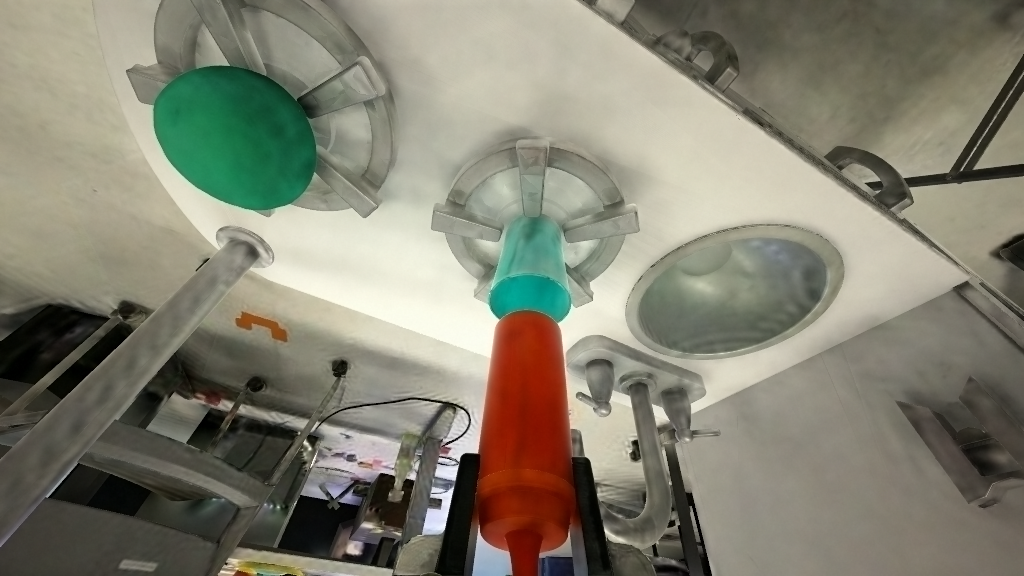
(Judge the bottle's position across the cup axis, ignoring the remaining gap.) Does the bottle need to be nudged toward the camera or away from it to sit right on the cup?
Away from it

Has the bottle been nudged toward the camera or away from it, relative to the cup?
Toward it

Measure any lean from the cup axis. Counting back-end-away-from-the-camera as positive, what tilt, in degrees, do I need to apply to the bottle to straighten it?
7.3 degrees

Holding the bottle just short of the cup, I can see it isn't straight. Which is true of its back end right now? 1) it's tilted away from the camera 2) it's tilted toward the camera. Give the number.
2
